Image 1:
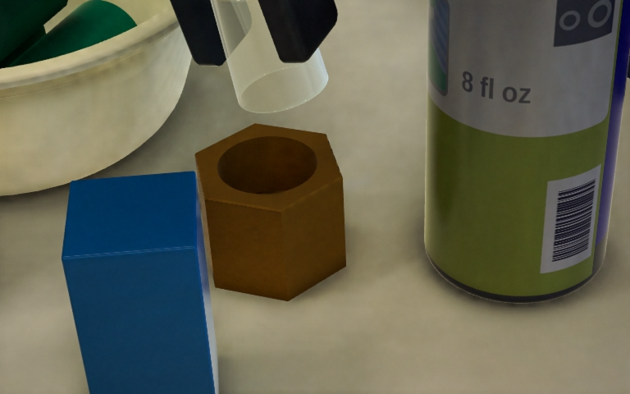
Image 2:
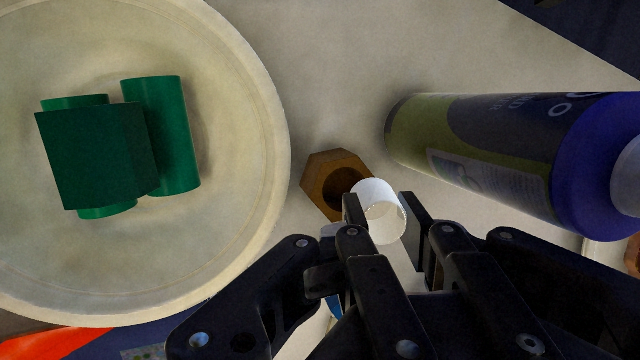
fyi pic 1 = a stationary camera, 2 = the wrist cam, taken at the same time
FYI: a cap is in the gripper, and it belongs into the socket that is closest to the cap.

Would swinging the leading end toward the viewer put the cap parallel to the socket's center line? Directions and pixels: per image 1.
No

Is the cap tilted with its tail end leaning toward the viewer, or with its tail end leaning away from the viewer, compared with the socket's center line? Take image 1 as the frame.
Away
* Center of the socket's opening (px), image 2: (344, 189)
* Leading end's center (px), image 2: (371, 199)
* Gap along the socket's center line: 0.0252 m
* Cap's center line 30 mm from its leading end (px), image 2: (383, 222)
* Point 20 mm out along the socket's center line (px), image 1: (262, 102)
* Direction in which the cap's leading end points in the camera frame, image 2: [-0.04, -0.28, 0.96]
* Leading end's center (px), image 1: (283, 88)

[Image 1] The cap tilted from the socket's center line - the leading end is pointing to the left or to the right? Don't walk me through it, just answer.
Right
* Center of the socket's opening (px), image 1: (267, 164)
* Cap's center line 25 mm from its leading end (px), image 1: (256, 3)
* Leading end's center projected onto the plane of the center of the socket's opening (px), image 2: (354, 187)
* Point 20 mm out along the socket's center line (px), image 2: (356, 199)
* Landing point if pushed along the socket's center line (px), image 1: (288, 167)

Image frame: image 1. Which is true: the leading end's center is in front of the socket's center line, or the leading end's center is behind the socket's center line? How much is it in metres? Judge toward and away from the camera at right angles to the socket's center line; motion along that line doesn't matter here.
In front, 0.0025 m

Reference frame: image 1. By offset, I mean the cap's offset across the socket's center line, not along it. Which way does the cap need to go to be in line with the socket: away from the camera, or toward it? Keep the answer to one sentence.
It needs to go away from the camera.
